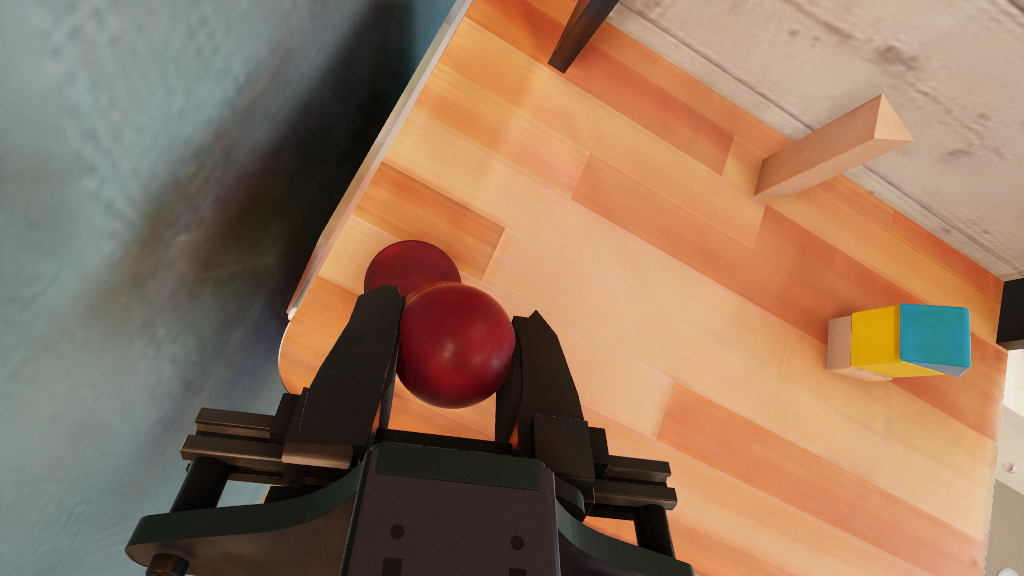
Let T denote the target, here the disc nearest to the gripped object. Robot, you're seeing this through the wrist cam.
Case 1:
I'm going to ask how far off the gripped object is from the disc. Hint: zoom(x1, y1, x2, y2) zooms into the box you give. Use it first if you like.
zoom(210, 226, 560, 576)
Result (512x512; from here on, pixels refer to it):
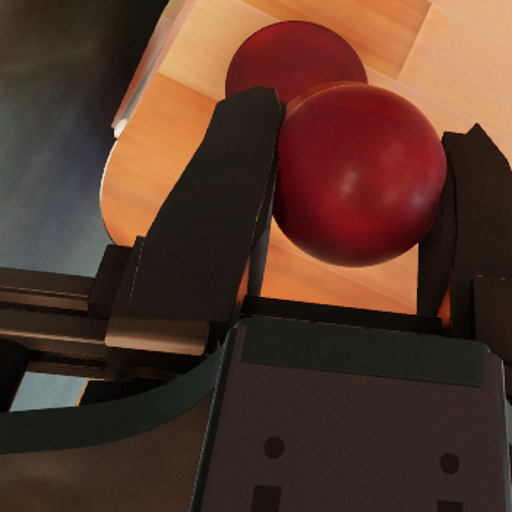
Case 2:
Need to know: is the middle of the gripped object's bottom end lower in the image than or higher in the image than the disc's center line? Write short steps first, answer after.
Leading end at [346, 164], disc at [299, 89]
Gap along the axis ≈ 34.6 mm
Pushed straight on, it lands at [318, 178]
Its miss has a component of 88.7 px down in the image
Scale that way ≈ 3.59 px/mm
Offset = 88.7 / 3.59 = 24.7 mm
Answer: Lower
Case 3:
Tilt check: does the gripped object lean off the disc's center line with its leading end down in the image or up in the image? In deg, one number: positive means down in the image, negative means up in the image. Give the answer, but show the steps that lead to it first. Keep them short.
Leading end at [346, 164]
50 mm back along its center line: [356, 173]
If it were straight, that would be at [406, 132]
The difference has a component of 42.6 px down in the image
At about 5.59 px/mm, that's 42.6 / 5.59 = 7.6 mm
Its back end leans asin(7.6 / 50) = 9° that way, so its leading end points up in the image
Answer: -9
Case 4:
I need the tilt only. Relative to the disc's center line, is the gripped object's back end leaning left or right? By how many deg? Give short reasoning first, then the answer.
Leading end at [346, 164]
50 mm back along its center line: [356, 173]
If it were straight, that would be at [406, 132]
The difference has a component of 47.4 px left
At about 5.46 px/mm, that's 47.4 / 5.46 = 8.7 mm
Its back end leans asin(8.7 / 50) = 10° that way, so its leading end points right
Answer: Left, 10°
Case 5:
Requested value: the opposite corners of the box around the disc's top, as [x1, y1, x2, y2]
[225, 19, 369, 160]
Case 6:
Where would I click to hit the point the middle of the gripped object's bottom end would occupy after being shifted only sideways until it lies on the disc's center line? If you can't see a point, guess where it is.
[323, 60]
